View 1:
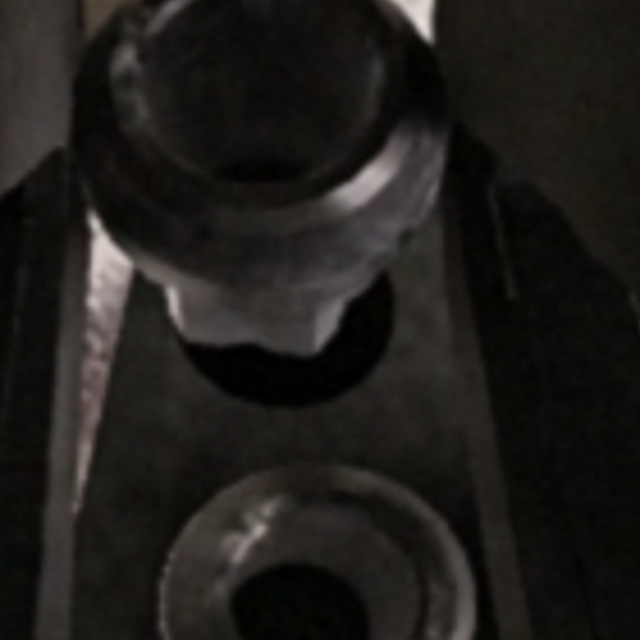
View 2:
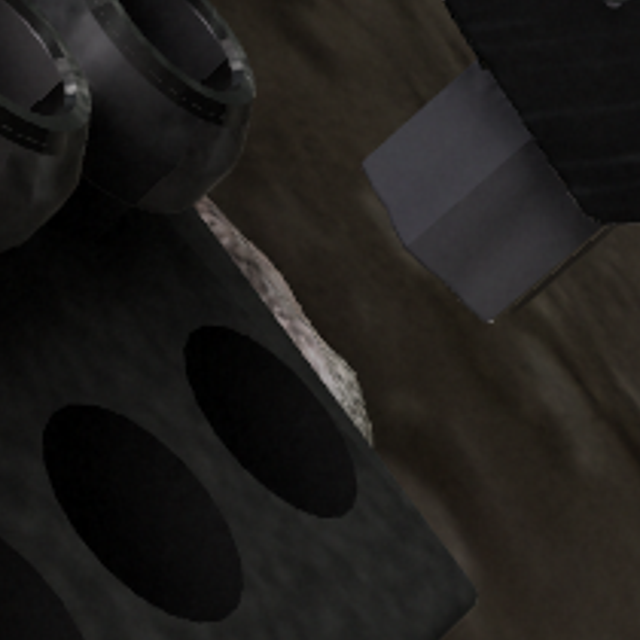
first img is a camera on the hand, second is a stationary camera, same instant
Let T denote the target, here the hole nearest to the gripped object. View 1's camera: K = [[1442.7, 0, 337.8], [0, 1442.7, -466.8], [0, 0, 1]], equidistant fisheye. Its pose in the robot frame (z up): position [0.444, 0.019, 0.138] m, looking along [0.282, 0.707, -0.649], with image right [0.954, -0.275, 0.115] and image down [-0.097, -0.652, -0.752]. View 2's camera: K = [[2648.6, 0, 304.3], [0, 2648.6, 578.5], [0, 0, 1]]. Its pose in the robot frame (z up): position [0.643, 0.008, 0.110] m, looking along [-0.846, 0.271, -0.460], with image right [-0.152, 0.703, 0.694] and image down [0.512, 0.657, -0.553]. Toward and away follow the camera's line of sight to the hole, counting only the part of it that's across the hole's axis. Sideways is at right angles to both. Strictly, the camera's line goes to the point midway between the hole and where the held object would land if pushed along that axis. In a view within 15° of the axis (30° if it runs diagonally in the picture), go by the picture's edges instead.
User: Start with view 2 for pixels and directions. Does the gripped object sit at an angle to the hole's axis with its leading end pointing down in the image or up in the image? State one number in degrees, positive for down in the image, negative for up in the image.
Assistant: 0
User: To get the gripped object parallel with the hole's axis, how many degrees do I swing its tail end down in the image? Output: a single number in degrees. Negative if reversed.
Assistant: 0
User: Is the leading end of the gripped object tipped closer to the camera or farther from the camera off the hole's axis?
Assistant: closer
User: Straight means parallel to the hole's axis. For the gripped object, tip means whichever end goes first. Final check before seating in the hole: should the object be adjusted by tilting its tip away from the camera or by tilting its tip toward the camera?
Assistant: It should be adjusted by tilting its tip 5° away from the camera.
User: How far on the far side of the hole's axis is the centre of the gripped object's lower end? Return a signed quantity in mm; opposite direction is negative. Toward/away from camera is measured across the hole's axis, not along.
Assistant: 3.1
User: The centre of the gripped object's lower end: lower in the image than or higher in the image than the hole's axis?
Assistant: higher
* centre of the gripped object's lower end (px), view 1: (262, 251)
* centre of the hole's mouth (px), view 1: (283, 304)
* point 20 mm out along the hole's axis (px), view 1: (307, 218)
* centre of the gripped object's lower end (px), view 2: (438, 241)
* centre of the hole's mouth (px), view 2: (271, 421)
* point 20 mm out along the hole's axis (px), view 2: (457, 264)
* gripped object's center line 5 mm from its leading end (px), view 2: (487, 198)
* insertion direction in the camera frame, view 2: [-0.69, 0.55, 0.46]
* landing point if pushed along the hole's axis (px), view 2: (265, 388)
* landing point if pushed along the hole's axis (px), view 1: (246, 329)
